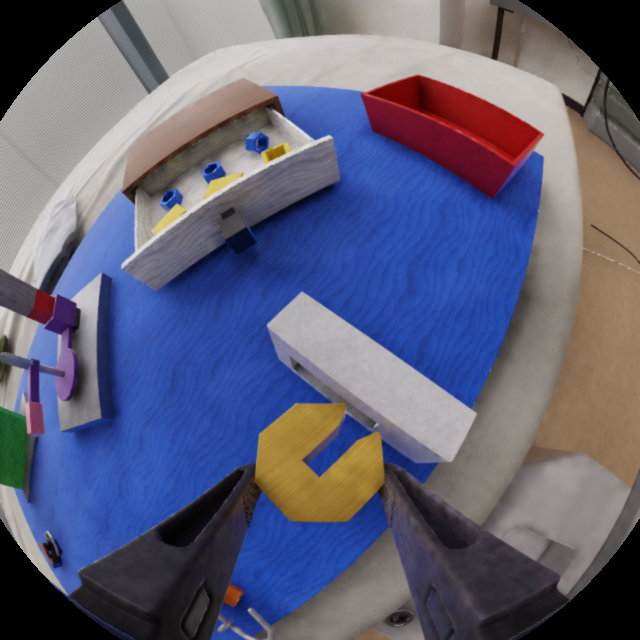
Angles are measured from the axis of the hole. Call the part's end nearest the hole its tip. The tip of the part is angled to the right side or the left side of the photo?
It is angled to the right side.
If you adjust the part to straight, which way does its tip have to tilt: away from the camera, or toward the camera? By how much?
Toward the camera, 6 degrees
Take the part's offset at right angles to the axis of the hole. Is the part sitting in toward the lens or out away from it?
in
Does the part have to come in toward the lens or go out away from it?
out
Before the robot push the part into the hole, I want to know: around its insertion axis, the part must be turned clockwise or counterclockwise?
Clockwise
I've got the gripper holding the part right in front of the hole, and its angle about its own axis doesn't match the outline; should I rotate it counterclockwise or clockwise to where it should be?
Rotate it 8° clockwise.
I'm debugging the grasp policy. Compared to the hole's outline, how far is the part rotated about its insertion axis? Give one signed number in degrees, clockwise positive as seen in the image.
-8°
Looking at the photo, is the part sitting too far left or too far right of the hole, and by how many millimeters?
Too far right, 16.7 mm
